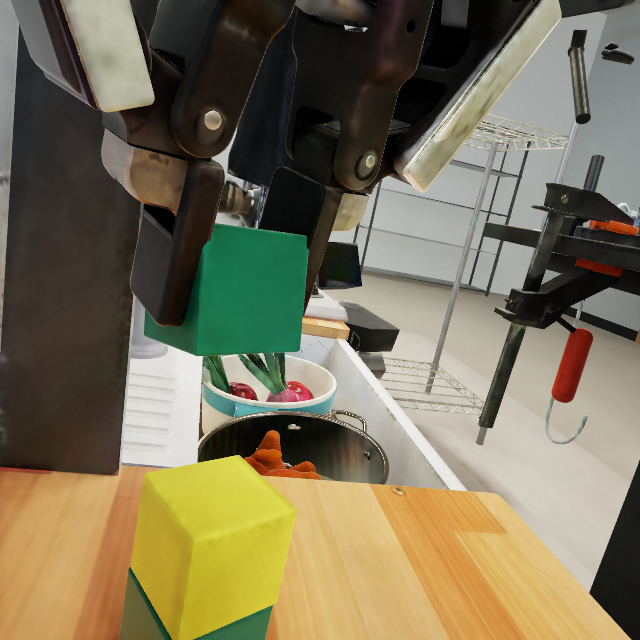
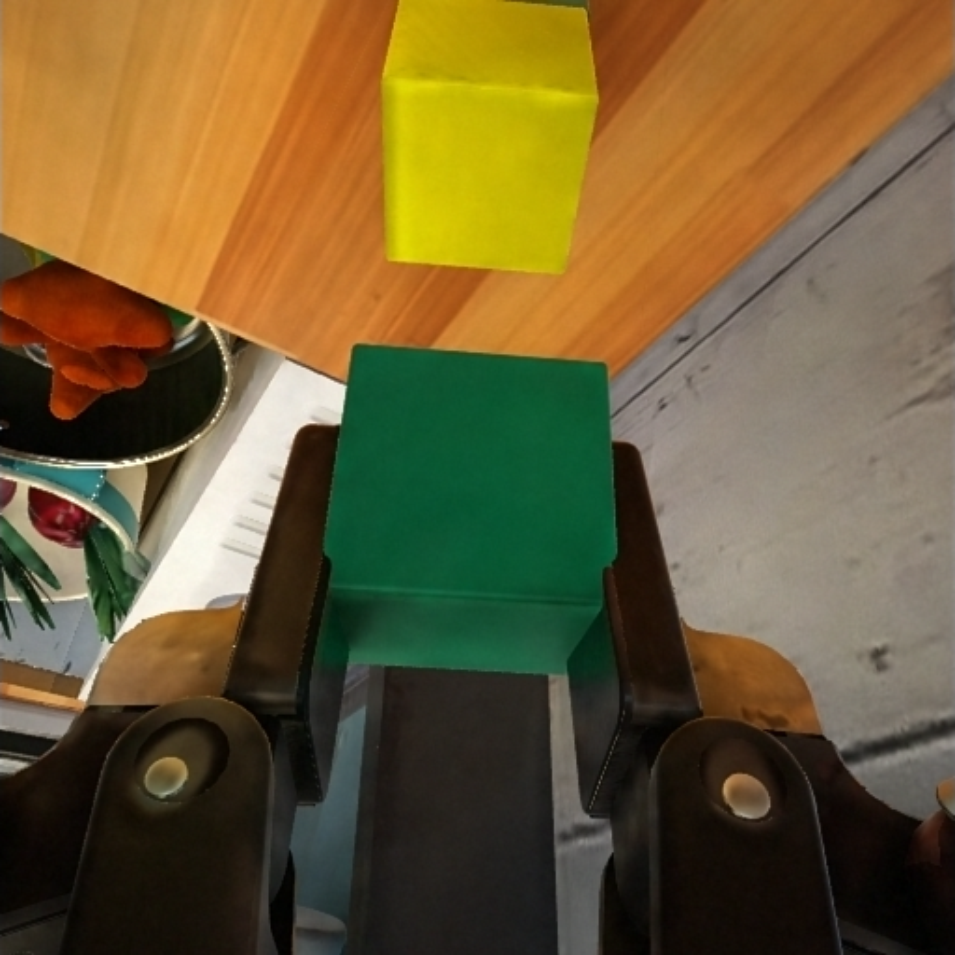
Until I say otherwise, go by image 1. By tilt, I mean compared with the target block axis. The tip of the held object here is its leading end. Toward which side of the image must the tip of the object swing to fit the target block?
Left
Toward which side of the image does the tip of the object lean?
Right
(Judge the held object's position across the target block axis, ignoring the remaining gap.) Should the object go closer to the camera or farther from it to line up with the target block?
Closer
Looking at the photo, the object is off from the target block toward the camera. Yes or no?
No
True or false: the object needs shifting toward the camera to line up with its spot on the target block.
True
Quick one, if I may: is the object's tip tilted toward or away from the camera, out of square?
Toward
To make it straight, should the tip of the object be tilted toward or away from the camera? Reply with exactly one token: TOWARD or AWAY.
AWAY
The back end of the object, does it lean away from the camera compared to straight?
Yes
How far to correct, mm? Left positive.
-6.2 mm
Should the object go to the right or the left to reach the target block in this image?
The right
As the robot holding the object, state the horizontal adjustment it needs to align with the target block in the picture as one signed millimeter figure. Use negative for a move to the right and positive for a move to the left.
-6.2 mm
